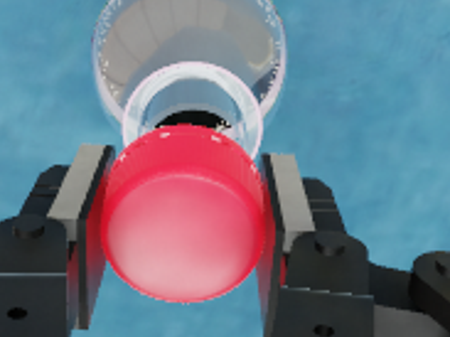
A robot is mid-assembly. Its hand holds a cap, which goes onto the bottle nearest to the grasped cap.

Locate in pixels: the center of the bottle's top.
[193, 156]
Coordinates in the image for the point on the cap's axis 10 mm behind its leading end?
[183, 221]
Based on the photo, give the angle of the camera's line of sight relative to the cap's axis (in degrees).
29
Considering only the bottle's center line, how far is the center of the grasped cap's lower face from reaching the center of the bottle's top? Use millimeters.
16 mm
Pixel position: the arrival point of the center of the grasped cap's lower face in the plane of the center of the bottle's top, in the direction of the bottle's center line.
[184, 162]
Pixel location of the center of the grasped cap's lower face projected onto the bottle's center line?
[194, 188]
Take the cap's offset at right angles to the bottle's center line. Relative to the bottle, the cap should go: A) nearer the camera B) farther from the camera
A
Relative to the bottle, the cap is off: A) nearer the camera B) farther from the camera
B
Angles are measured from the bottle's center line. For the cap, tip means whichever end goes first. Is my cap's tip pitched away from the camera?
No.
